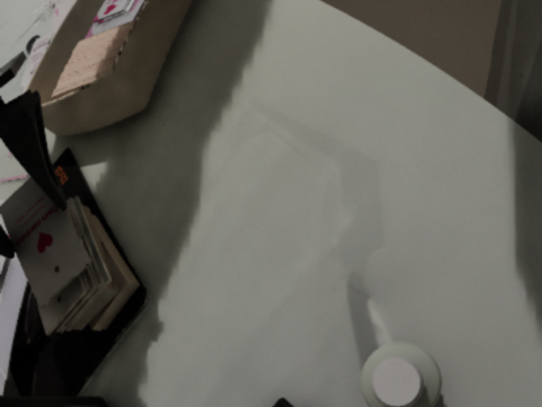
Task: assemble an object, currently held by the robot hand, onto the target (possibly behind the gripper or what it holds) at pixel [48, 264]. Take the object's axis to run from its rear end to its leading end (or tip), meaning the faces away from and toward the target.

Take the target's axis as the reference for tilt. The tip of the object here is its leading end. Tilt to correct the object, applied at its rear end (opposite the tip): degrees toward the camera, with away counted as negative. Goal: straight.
-18.4°
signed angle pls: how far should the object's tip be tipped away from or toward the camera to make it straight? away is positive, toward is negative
-18.4°
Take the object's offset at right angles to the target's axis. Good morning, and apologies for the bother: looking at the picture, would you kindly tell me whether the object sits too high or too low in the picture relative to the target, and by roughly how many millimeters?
Too high, by 18 mm
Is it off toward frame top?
Yes
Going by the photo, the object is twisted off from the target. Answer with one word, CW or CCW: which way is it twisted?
CCW
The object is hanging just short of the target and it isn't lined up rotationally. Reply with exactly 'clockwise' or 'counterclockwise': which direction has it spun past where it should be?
counterclockwise
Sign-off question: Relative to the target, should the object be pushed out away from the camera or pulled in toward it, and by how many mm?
Out away from the camera, 8 mm
